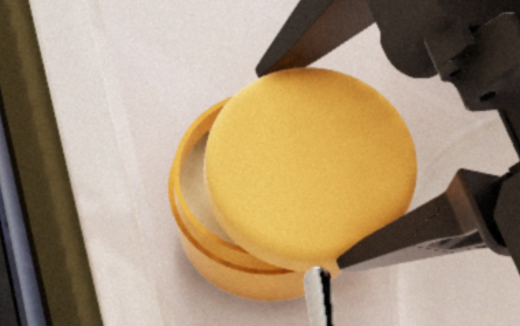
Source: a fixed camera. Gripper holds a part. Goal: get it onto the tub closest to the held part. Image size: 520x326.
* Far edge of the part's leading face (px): [308, 79]

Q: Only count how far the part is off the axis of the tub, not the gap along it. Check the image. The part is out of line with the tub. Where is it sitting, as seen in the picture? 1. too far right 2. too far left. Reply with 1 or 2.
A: 1

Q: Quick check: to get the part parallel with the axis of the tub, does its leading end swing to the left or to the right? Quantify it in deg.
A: Right, 5°

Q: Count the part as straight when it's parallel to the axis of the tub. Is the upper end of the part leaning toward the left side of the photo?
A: No
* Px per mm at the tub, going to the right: 2.9

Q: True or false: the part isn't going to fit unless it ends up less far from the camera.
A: False
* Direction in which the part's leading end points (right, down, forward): [-0.07, 0.41, 0.91]
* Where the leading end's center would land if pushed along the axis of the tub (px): [309, 185]

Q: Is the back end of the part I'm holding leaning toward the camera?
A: Yes.
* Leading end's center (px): [309, 175]
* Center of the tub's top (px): [269, 171]
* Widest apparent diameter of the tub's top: 195 px
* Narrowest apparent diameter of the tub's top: 166 px
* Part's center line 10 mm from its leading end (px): [311, 162]
